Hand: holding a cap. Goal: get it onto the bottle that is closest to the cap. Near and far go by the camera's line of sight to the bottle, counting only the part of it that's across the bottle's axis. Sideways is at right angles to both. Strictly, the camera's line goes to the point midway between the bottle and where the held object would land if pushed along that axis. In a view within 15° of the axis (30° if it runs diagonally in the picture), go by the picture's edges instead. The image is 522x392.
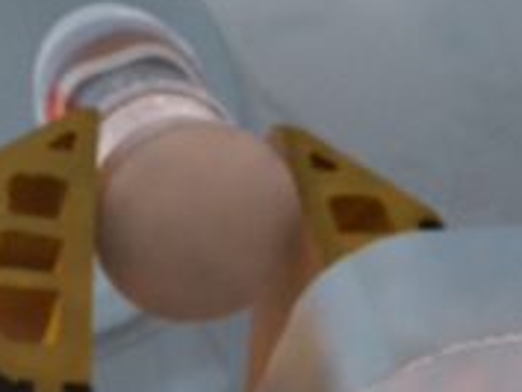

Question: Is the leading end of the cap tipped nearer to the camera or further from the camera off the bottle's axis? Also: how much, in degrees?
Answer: further, 7°
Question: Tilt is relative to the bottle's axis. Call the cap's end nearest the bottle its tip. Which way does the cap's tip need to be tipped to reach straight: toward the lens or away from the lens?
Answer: Toward the lens, by 7°.
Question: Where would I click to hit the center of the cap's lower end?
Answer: (186, 211)
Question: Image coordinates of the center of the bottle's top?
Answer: (170, 184)
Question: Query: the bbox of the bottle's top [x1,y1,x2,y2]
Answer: [89, 106, 249, 258]
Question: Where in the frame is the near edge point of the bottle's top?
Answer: (131, 116)
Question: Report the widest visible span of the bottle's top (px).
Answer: 164 px
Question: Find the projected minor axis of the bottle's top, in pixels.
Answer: 150 px
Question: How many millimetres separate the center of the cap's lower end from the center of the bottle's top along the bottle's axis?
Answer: 18 mm
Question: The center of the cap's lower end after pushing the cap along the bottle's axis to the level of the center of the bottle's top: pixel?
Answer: (170, 183)
